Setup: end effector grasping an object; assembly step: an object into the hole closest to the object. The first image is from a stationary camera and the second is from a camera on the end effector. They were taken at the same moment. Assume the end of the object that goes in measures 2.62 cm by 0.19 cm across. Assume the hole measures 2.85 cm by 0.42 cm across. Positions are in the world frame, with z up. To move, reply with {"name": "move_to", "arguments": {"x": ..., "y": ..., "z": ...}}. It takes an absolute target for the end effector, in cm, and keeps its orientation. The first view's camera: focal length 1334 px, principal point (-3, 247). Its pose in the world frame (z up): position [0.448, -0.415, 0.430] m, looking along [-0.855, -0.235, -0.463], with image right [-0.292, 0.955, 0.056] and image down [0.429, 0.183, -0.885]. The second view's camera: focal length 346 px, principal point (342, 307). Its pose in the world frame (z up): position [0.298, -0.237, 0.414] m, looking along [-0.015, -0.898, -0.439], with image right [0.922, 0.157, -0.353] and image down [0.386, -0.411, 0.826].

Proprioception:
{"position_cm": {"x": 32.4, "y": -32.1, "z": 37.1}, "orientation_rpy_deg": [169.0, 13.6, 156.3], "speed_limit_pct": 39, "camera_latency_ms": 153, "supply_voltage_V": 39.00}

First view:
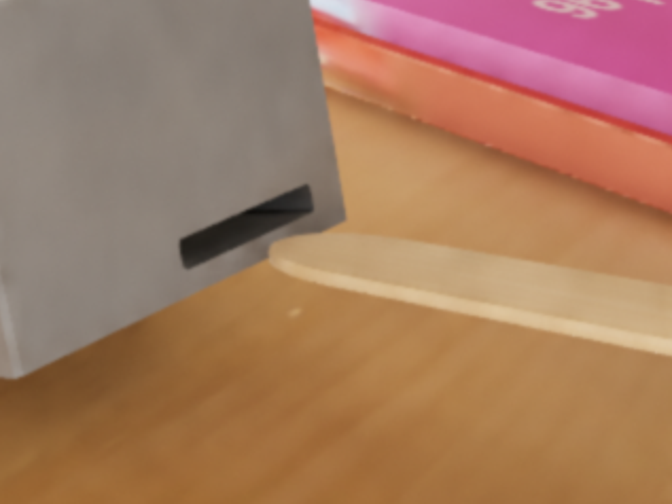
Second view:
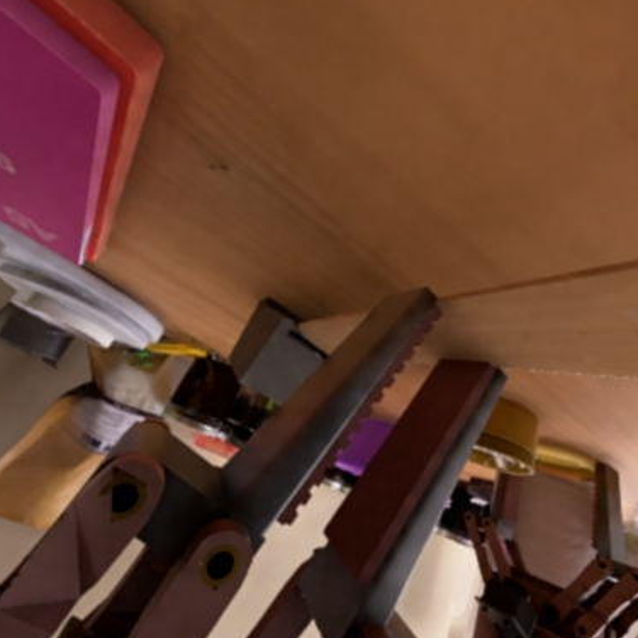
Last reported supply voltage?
39.00 V
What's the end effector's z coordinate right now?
37.1 cm
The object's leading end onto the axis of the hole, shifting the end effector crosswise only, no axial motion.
{"name": "move_to", "arguments": {"x": 32.5, "y": -32.3, "z": 37.4}}
